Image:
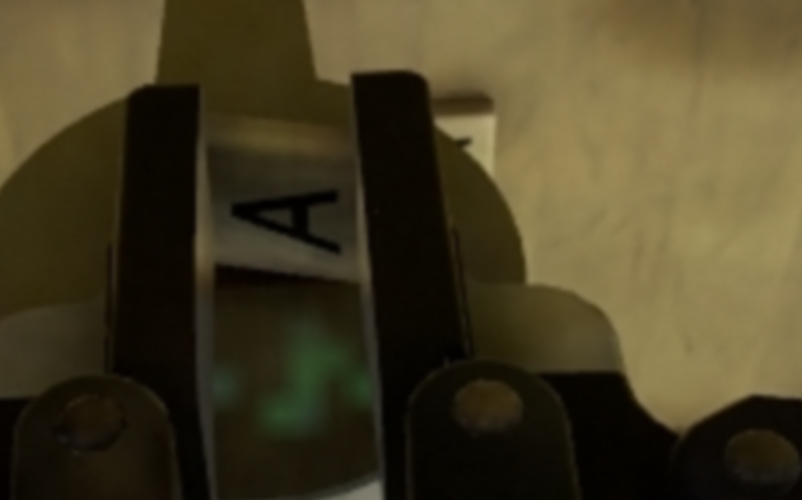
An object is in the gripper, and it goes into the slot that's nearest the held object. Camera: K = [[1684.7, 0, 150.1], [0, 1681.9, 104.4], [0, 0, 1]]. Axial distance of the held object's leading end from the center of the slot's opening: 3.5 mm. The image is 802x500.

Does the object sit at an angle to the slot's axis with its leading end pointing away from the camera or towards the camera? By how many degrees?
away, 2 degrees
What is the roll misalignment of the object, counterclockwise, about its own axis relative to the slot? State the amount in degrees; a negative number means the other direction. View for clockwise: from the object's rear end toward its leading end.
-13
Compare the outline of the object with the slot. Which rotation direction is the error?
Clockwise
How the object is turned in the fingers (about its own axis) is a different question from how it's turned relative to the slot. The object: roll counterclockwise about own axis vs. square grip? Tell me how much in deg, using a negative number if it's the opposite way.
-13
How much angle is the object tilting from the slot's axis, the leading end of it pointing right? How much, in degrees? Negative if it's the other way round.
0
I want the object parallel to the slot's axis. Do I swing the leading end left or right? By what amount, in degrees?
0 degrees
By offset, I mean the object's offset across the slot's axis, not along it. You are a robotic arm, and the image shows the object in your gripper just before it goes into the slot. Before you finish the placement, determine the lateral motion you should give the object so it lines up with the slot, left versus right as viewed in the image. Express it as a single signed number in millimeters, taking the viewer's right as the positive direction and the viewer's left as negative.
-5.3 mm
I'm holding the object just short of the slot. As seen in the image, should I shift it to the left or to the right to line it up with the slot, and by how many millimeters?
To the left, 5.3 mm
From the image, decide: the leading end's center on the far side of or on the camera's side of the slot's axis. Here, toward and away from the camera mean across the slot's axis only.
camera's side
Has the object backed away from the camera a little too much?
No
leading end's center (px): (289, 260)
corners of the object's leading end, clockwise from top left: (205, 231), (382, 254), (376, 290), (196, 265)
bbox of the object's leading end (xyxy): [196, 231, 382, 290]
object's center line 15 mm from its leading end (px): (284, 165)
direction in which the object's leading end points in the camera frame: [0.09, 0.69, 0.72]
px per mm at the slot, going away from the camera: 7.1
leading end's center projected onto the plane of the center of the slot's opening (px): (290, 281)
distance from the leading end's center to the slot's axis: 6.2 mm
